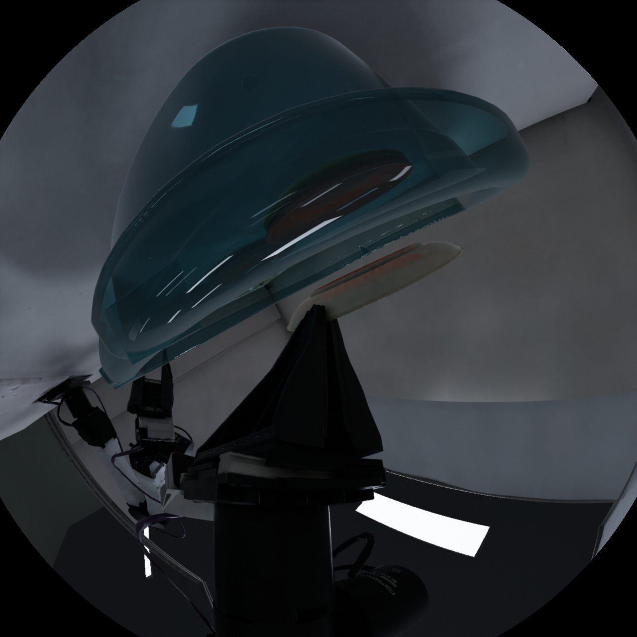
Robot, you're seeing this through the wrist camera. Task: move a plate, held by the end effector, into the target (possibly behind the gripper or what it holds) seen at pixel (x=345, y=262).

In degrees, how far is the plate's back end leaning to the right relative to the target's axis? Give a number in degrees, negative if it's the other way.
-1

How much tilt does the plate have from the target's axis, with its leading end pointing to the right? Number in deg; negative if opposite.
1

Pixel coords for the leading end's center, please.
[364, 266]

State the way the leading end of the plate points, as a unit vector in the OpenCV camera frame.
[-0.44, -0.89, -0.12]

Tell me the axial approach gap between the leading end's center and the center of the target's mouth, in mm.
9.7

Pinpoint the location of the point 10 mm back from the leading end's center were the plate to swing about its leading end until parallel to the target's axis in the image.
[370, 278]

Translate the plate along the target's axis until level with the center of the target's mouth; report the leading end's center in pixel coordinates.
[359, 255]
